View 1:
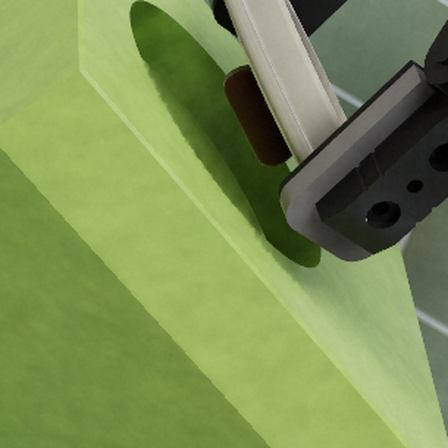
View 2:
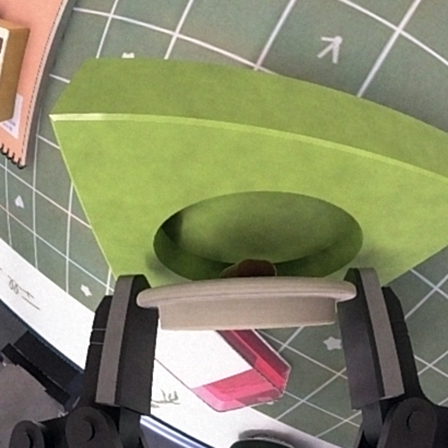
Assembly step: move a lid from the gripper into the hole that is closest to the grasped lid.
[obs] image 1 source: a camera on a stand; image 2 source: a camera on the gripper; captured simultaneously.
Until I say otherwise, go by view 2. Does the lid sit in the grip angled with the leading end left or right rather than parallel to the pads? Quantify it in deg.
Left, 1°
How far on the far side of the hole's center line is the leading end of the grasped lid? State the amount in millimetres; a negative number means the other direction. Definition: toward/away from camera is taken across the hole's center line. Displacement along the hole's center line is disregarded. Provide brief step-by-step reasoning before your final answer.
View 2: leading end at [245, 264], hole at [258, 255]
View 1: leading end at [240, 124], hole at [227, 133]
Let g be the gap along the axis, d the offset away from view 2's camera, and s the offset to the right in view 2
s ≈ -4.0 mm
In view 2 it looks 2.6 mm out along the axis: 0.9 g + 0.43 d + 0.01 s = 2.6
In view 1 it looks 0.1 mm across the axis (down is positive): 0.79 d - 0.61 s = 0.1
Solving: g = 4.3 mm, d = -3.0 mm
=> -3.0
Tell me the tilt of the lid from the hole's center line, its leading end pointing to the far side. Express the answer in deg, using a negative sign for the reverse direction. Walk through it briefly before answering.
Leading end at [245, 264]
10 mm back along its center line: [246, 299]
If it were straight, that would be at [246, 297]
The difference has a component of 2.3 px to the far side
At about 1.08 px/mm, that's 2.3 / 1.08 = 2.1 mm
Its back end leans asin(2.1 / 10) = 12° that way, so its leading end points to the near side
=> -12
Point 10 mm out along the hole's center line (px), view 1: [268, 104]
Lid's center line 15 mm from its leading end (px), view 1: [310, 91]
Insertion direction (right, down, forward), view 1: [-0.81, 0.55, 0.18]
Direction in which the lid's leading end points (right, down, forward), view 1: [-0.90, 0.43, 0.04]
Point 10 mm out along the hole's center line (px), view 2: [259, 286]
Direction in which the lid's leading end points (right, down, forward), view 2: [-0.04, -0.98, 0.18]
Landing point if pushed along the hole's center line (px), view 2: [245, 251]
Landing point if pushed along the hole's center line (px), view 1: [222, 136]
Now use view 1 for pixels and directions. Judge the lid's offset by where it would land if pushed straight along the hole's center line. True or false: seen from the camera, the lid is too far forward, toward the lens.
True
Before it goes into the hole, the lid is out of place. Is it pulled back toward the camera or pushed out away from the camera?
Pulled back
